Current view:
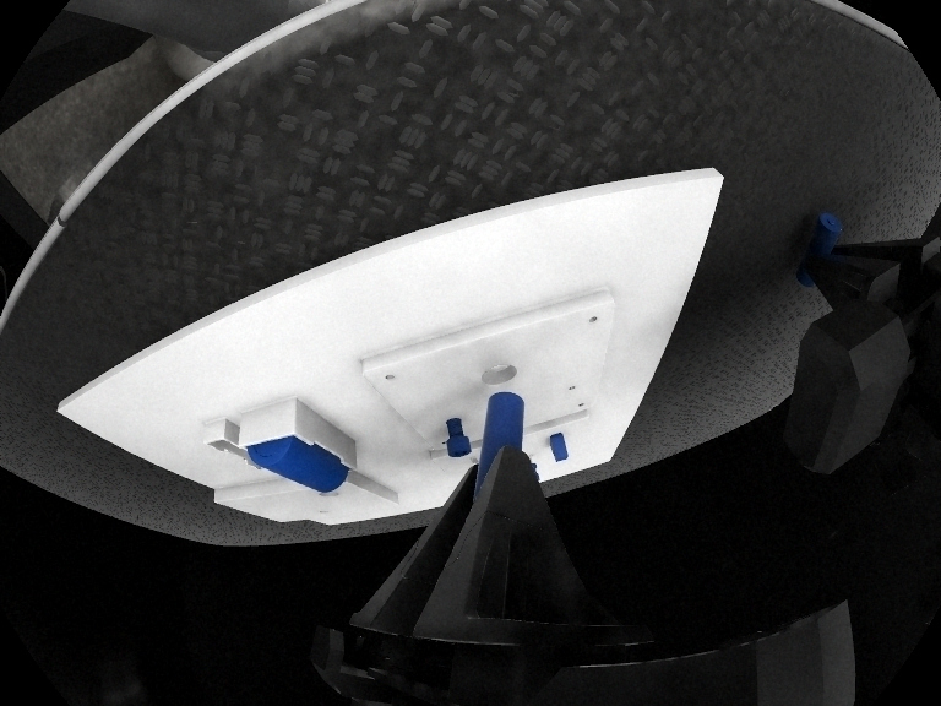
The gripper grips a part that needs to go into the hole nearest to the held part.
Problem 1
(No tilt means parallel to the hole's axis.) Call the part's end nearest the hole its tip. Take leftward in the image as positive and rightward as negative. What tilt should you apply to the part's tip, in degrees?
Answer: 15.7°
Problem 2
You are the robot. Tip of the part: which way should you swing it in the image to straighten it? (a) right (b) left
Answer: b
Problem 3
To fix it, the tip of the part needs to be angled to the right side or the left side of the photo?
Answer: It needs to be angled to the left side.
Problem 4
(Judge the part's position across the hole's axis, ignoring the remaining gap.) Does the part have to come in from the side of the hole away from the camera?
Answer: No
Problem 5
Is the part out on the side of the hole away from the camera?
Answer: No
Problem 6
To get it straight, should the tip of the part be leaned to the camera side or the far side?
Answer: Lean it 17.3° to the camera side.
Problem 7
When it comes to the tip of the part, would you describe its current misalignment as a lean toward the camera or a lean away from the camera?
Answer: Away
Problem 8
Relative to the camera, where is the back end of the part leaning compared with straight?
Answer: Toward the camera
